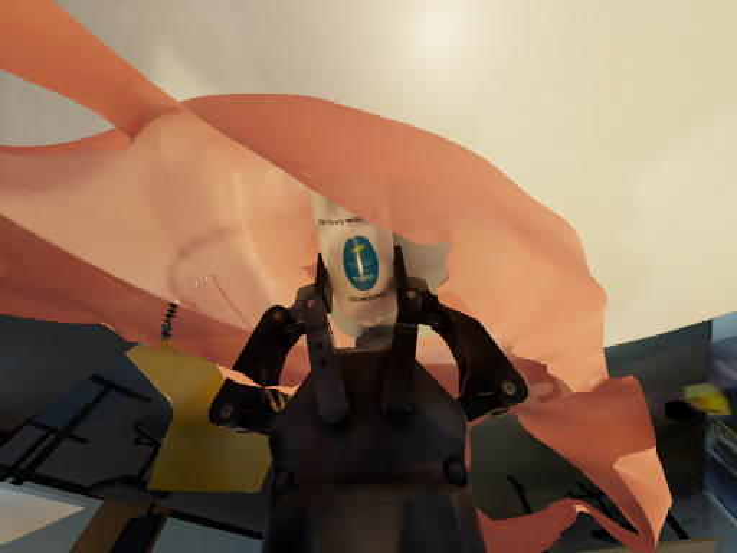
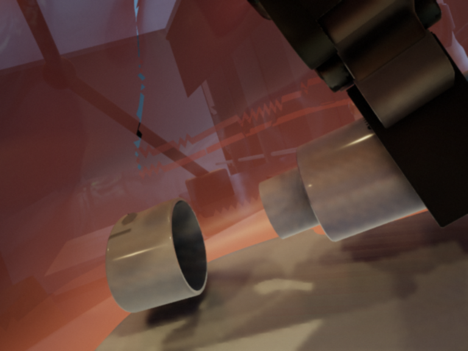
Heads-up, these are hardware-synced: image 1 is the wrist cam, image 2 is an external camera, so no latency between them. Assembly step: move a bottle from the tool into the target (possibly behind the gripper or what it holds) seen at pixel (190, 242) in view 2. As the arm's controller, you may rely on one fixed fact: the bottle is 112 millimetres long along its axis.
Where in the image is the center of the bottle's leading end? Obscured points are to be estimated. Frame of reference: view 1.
(370, 317)

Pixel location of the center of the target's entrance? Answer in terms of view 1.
(378, 337)

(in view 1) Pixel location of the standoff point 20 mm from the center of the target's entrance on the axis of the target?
(372, 321)

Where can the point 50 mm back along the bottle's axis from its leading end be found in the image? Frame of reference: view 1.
(361, 269)

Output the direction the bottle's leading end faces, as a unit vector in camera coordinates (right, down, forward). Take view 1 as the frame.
[0.13, 0.77, 0.63]

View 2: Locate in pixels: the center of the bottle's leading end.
(272, 210)

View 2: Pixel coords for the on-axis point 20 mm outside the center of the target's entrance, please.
(254, 223)

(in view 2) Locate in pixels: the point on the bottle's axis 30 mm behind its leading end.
(369, 170)

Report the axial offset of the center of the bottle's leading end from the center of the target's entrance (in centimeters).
2.62 cm

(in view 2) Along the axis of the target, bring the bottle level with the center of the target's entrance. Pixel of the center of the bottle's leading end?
(188, 236)

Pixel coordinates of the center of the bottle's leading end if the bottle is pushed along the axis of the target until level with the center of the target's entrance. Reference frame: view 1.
(378, 339)

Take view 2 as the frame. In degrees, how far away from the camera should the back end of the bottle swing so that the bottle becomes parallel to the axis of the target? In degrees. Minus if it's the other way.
10
